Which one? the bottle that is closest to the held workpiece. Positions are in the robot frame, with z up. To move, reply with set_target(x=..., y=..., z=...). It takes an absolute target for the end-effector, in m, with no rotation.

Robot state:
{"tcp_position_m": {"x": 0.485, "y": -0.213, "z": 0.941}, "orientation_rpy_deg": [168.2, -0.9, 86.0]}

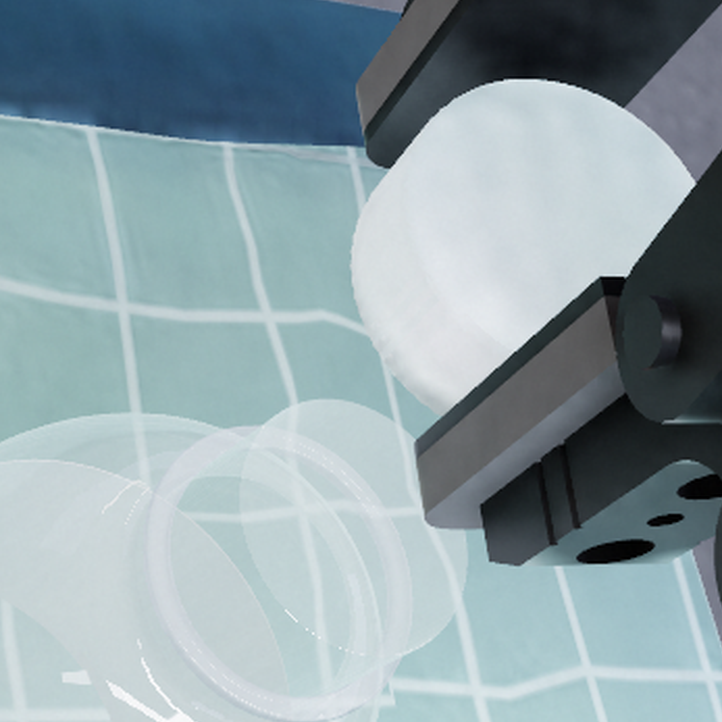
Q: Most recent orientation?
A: [168.2, -0.9, 86.0]

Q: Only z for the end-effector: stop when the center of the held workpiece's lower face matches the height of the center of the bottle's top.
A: set_target(x=0.485, y=-0.213, z=0.919)
